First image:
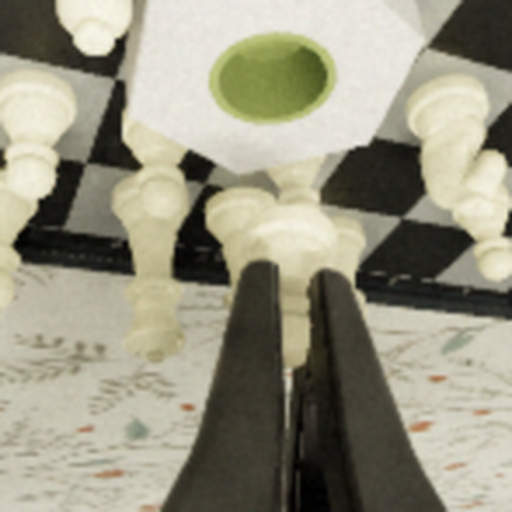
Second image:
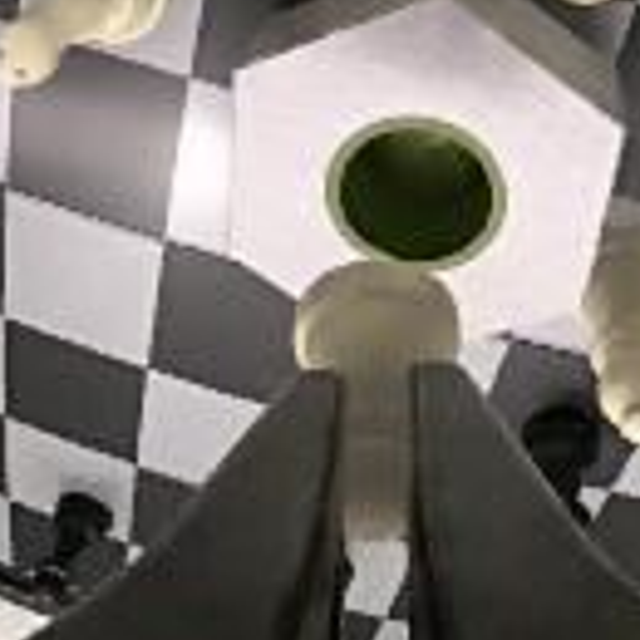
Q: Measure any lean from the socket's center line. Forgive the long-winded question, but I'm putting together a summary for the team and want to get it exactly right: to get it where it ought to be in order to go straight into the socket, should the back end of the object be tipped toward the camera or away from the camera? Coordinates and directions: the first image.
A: Away

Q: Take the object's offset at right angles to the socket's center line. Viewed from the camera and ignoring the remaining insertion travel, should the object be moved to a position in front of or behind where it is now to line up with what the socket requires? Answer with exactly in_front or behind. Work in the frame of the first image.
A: in_front

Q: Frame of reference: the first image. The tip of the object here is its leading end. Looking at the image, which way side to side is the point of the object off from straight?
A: Right

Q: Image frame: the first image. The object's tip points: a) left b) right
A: b
